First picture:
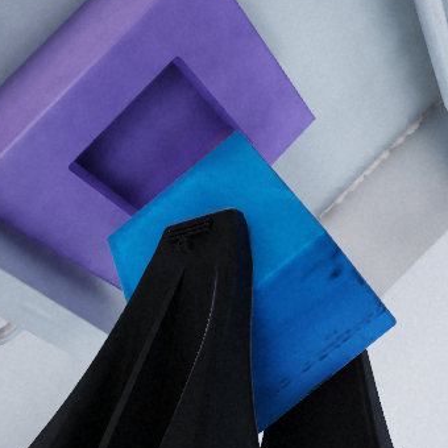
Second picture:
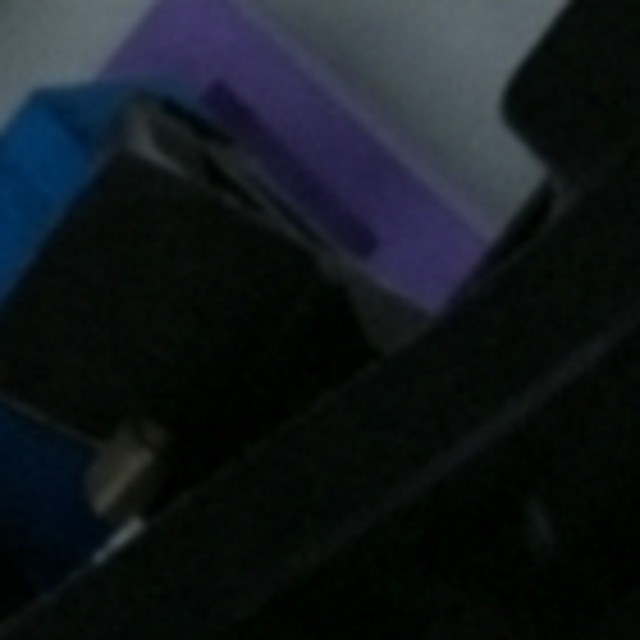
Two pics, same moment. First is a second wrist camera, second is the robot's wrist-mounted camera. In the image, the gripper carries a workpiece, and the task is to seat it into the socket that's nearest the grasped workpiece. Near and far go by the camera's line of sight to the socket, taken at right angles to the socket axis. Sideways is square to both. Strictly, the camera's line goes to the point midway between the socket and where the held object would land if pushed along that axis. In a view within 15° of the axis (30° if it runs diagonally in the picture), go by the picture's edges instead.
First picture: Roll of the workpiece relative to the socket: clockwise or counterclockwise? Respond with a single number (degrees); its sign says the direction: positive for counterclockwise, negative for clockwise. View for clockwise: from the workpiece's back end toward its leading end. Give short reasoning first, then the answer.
Across its leading end, its midline runs from [156, 276] to [277, 177]
Matched to the socket, that would run from [157, 277] to [276, 175]
So it's rolled about 2° clockwise
Answer: -2
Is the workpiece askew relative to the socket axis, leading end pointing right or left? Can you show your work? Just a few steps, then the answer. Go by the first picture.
Leading end at [216, 227]
30 mm back along its center line: [256, 294]
If it were straight, that would be at [271, 285]
The difference has a component of 17.2 px left
At about 3.83 px/mm, that's 17.2 / 3.83 = 4.5 mm
Its back end leans asin(4.5 / 30) = 9° that way, so its leading end points right
Answer: right
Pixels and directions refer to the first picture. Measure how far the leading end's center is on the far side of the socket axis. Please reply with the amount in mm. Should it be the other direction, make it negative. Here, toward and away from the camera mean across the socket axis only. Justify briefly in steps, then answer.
The first picture: leading end at [216, 227], socket at [169, 155]
The second picture: leading end at [178, 254], socket at [223, 235]
Let g be the gap along the axis, d the offset away from the first picture's camera, and s the offset to the right in the first picture
s ≈ -5.7 mm
In the first picture it looks 25.5 mm out along the axis: 0.58 g + 0.81 d + 0.02 s = 25.5
In the second picture it looks 8.9 mm out along the axis: 0.43 g - 0.76 d + 0.49 s = 8.9
Solving: g = 36.7 mm, d = 5.4 mm
Answer: 5.4
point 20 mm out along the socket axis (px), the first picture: [195, 180]
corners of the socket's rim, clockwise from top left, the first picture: [177, 54], [254, 144], [163, 240], [66, 167]
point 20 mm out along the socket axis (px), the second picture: [182, 242]
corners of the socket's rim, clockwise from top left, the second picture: [218, 76], [380, 242], [228, 413], [91, 230]
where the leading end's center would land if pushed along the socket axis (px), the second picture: [254, 240]
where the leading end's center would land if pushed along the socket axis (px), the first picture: [166, 174]
